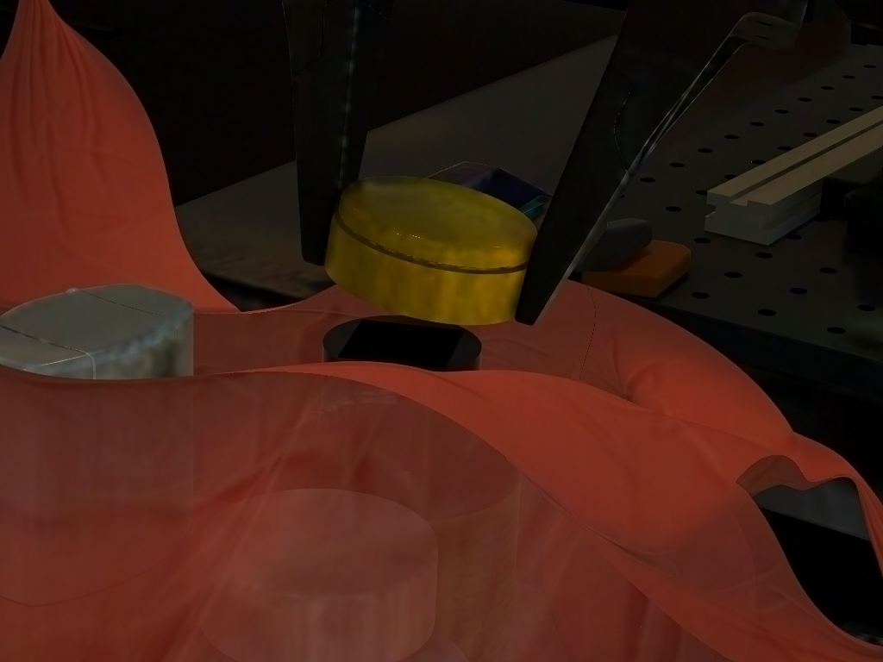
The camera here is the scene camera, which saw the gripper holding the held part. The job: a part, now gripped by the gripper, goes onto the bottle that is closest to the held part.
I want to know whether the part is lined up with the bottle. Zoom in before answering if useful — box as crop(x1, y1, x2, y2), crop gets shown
crop(260, 90, 650, 480)
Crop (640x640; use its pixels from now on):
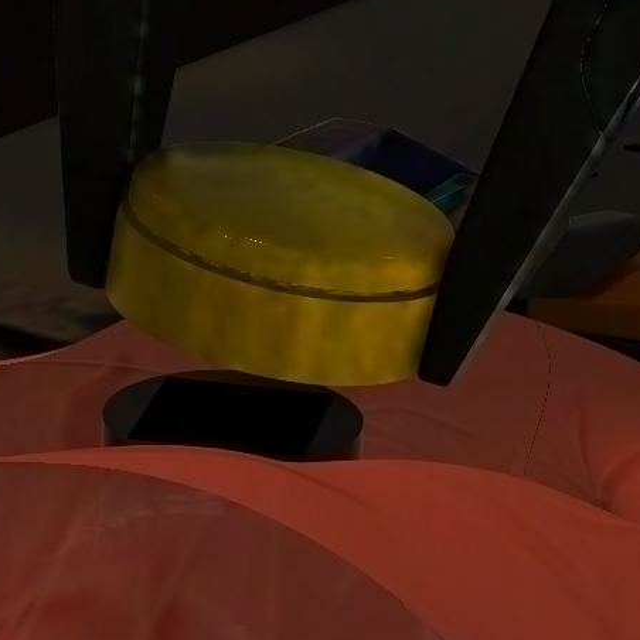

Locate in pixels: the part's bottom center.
[270, 315]

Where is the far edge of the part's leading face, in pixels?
[272, 259]

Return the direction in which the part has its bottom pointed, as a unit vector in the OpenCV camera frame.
[-0.21, 0.91, 0.37]

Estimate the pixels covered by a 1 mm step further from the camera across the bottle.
3.1

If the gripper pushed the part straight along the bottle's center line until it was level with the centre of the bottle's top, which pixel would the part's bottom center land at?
[265, 420]

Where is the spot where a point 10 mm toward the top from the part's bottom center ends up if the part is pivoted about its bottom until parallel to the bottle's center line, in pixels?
[274, 235]

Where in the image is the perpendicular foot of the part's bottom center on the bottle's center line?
[237, 311]

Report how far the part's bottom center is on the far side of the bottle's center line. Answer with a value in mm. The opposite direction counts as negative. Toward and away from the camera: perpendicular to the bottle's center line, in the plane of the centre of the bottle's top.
-1.0

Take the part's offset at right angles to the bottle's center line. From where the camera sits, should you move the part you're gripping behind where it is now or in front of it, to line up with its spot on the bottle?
Behind

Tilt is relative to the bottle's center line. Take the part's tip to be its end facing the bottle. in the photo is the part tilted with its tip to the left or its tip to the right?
left

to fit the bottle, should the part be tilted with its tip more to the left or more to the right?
right

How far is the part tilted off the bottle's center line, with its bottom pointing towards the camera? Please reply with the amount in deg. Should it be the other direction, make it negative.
-1

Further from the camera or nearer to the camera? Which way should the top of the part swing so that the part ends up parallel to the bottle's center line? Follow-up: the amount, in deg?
1° further

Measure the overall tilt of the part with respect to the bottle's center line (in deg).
9
